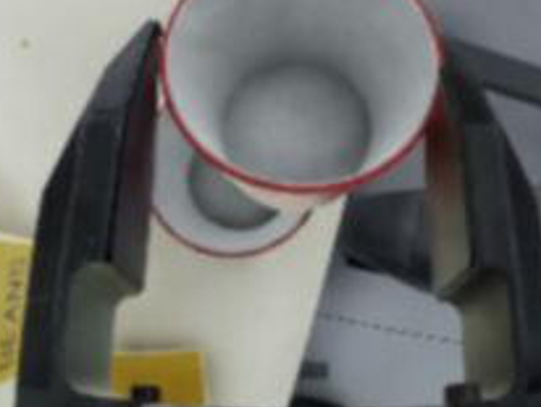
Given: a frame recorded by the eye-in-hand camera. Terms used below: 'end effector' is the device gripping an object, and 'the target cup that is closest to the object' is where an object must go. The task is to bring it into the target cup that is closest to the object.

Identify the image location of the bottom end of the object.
(294, 146)
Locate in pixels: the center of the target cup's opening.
(231, 164)
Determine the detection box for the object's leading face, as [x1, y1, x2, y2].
[226, 85, 362, 213]
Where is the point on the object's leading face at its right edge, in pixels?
(362, 146)
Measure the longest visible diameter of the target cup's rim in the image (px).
173 px
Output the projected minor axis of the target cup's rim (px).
170 px
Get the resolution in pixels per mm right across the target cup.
3.5
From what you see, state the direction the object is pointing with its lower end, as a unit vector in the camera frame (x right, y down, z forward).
[-0.03, 0.48, 0.88]
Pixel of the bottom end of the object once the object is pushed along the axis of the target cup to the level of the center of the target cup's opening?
(293, 157)
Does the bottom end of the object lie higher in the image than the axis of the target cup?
yes
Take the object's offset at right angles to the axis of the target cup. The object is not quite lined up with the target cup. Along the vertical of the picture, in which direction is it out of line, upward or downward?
Upward
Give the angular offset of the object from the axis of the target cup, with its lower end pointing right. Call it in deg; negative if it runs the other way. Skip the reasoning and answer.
0
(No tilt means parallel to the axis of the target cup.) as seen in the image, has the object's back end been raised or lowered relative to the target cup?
it's been raised.
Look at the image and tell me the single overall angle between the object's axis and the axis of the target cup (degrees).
11 degrees
